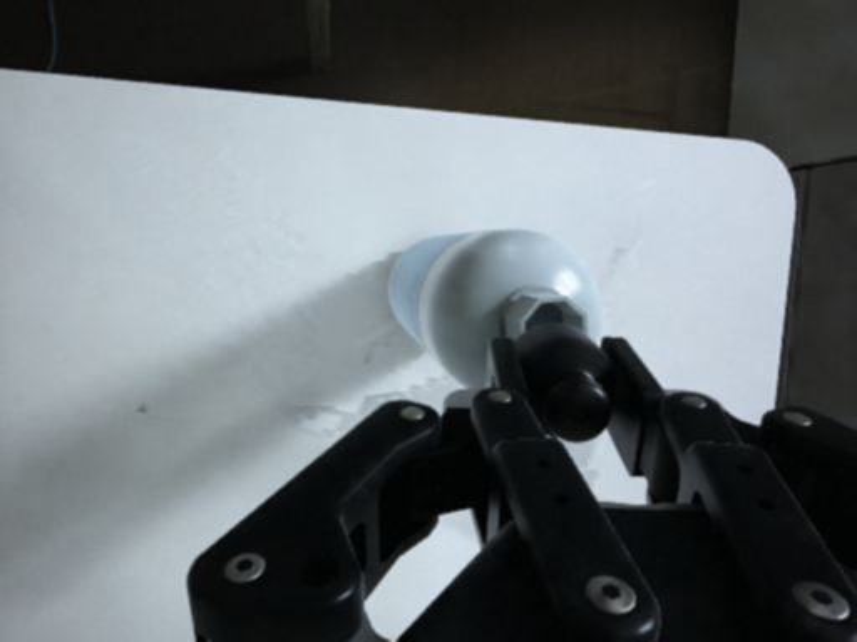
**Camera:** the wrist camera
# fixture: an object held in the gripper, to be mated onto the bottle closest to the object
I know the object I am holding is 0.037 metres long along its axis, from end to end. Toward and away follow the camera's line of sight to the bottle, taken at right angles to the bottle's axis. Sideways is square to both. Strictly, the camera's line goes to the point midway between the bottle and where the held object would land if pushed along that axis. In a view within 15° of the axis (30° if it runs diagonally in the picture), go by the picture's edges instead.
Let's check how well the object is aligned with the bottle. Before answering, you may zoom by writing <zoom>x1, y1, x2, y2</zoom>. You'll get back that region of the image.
<zoom>470, 230, 690, 450</zoom>
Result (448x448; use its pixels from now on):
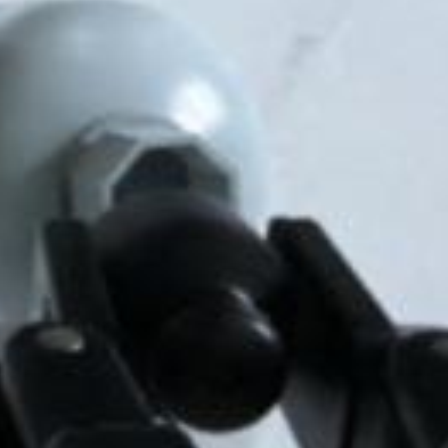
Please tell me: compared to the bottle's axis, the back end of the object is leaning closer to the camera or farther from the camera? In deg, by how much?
closer, 6.8 degrees
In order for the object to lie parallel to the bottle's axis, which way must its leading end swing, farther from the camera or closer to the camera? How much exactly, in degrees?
closer, 6.8 degrees
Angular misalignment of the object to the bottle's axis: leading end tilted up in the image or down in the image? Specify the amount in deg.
up, 10.0 degrees
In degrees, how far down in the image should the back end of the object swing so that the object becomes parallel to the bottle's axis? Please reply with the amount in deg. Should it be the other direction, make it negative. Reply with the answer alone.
-10.0
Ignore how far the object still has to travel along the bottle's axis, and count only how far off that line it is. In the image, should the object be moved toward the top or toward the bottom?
Top
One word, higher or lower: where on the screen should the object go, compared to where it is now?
higher
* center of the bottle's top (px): (172, 207)
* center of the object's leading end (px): (165, 279)
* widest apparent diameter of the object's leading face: 196 px
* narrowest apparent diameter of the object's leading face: 183 px
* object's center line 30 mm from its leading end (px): (212, 356)
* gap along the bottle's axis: 7 mm
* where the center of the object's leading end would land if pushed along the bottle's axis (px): (148, 270)
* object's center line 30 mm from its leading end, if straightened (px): (257, 329)
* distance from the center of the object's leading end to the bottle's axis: 10 mm
